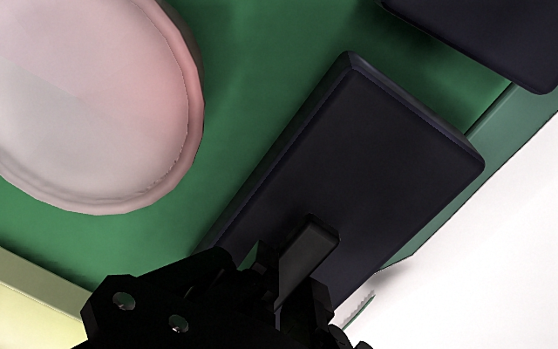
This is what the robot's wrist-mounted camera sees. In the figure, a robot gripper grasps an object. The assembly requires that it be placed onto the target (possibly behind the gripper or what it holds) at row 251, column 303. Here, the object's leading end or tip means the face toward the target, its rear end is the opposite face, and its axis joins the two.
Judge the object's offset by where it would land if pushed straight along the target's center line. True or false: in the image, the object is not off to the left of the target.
False
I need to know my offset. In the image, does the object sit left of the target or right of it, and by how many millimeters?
Left of it, 8.1 mm
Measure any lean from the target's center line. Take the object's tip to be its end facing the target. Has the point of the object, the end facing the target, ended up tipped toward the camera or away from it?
Away from it
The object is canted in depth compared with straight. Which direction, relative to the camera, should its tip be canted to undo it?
Toward the camera
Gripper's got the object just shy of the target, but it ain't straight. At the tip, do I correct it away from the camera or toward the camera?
Toward
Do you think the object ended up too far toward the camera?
Yes
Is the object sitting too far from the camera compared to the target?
No
